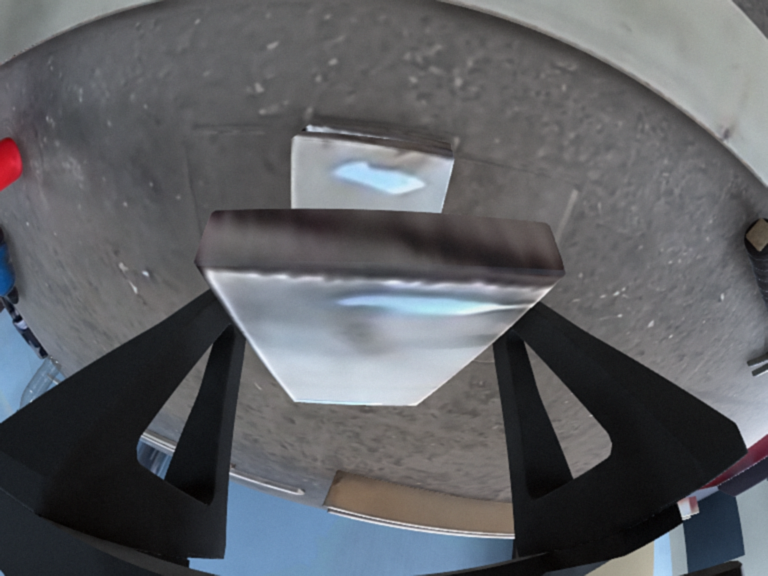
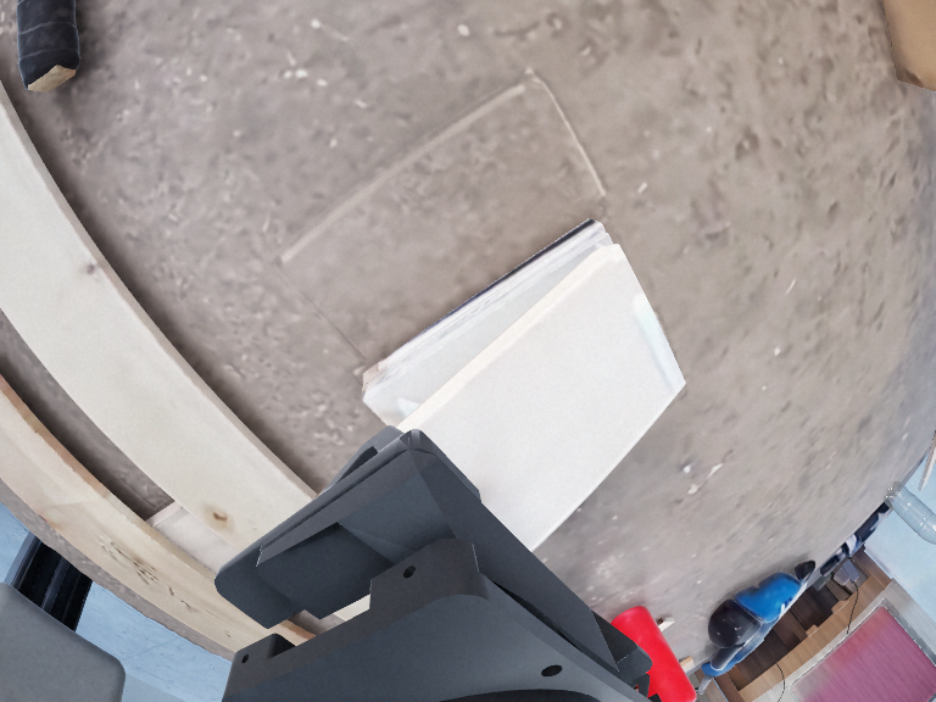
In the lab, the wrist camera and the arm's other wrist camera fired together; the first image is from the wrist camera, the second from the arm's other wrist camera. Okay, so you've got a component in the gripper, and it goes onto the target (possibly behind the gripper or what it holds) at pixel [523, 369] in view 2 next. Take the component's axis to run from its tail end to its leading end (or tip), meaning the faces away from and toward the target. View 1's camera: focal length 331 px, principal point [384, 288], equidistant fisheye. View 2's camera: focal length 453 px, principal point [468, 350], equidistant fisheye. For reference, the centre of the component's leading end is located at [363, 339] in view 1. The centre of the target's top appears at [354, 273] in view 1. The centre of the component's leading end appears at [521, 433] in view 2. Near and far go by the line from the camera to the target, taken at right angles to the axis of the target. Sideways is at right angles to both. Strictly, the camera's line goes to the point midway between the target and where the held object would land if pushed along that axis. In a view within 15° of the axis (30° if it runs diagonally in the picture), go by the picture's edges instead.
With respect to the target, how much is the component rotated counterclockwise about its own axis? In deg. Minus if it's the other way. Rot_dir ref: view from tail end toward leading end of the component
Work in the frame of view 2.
-0.6
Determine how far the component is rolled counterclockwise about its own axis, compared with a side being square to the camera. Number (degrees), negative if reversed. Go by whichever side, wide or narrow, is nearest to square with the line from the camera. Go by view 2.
-22.5
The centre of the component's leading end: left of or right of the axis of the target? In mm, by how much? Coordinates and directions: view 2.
left, 17 mm
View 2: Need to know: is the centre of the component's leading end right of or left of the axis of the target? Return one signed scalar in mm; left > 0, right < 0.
17
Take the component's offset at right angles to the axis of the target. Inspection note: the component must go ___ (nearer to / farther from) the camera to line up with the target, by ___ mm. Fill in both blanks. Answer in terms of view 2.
Farther from, 15 mm
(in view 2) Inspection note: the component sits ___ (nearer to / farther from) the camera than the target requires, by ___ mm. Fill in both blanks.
Nearer to, 15 mm
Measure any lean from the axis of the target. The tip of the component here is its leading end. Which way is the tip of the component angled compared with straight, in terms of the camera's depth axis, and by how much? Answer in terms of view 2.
Away from the camera, 12.3°
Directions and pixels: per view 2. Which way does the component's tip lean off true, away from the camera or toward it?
Away
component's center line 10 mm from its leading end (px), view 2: [533, 439]
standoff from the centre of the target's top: 59 mm
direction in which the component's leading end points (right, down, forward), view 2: [-0.37, -0.08, 0.92]
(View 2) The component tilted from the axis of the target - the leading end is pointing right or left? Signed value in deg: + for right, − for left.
-17.8
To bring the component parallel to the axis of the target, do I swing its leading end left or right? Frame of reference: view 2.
right
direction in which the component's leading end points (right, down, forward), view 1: [-0.01, -0.87, 0.49]
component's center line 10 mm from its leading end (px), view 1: [362, 362]
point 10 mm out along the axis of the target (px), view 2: [529, 378]
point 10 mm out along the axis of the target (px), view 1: [350, 284]
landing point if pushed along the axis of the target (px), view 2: [482, 367]
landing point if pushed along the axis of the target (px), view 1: [384, 255]
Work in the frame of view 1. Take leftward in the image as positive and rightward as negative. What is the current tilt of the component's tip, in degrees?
13.8°
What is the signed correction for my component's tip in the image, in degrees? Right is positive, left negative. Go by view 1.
13.8°
